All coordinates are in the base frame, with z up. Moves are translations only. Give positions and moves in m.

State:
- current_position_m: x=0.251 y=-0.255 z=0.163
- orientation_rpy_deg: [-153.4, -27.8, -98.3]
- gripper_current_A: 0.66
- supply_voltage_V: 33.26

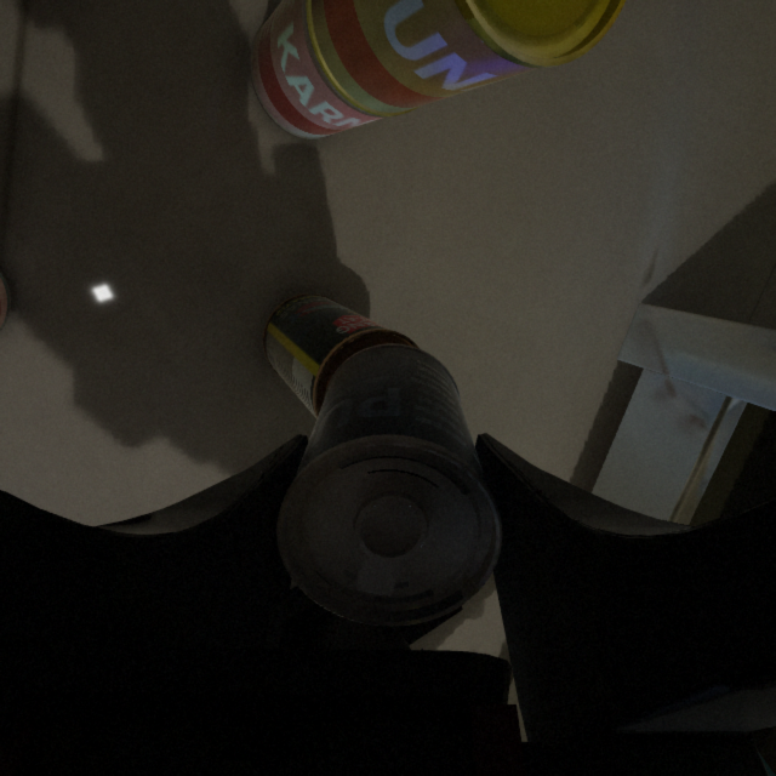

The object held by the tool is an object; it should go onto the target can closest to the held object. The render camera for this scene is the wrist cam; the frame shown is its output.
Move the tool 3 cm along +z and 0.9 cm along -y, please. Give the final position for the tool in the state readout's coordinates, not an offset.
x=0.251 y=-0.264 z=0.193
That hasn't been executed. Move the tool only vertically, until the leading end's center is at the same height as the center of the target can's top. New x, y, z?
x=0.251 y=-0.255 z=0.149
